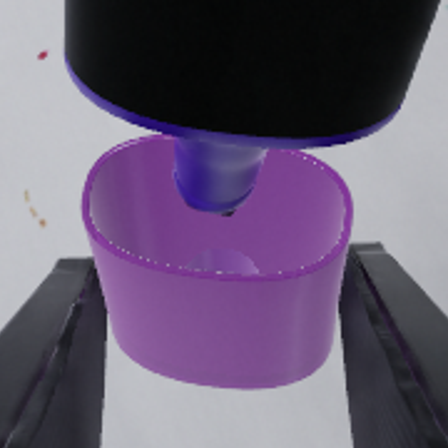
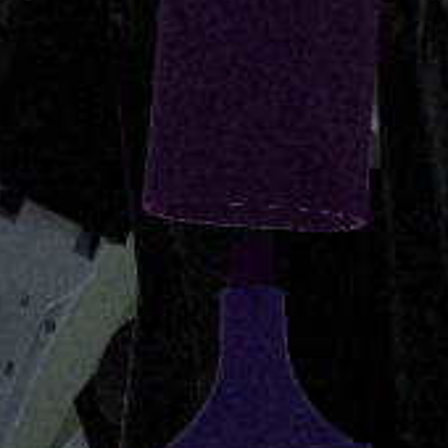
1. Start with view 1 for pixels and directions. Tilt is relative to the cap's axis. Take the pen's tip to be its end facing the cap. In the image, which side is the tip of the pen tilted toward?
Left
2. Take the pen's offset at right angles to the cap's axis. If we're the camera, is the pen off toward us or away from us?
toward us
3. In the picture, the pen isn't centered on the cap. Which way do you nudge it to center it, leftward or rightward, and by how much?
Rightward, 0.7 mm
